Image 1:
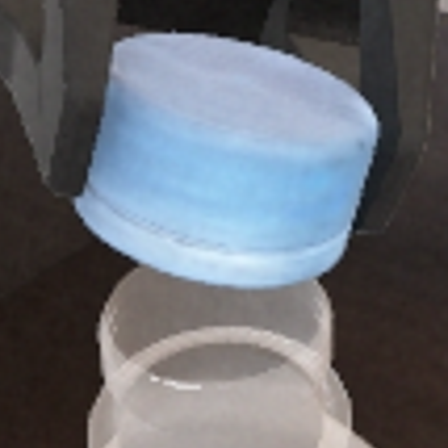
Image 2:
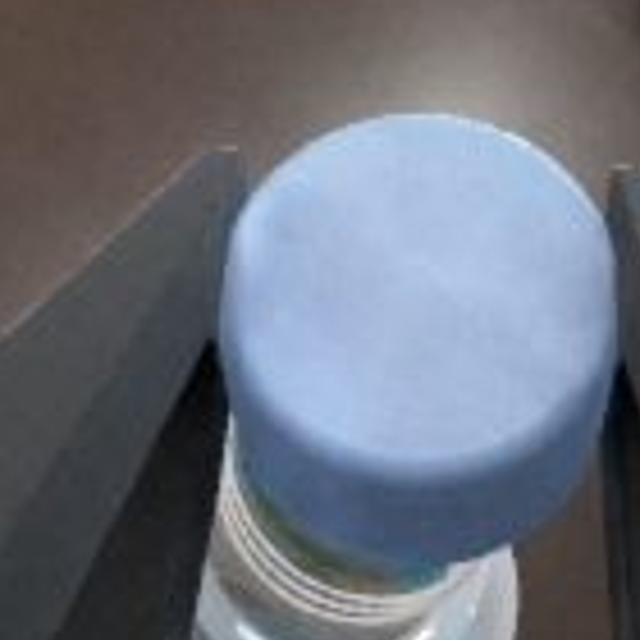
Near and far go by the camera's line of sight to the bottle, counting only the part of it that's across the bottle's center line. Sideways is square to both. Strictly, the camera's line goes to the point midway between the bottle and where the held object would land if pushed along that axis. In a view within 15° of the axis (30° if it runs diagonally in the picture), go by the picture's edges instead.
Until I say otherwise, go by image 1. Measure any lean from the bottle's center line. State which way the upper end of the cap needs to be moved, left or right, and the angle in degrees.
Left, 15.1 degrees

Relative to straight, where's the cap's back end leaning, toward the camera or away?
It's leaning away from the camera.

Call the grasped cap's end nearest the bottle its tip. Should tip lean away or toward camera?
away

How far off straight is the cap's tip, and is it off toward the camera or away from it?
4.6°, toward the camera
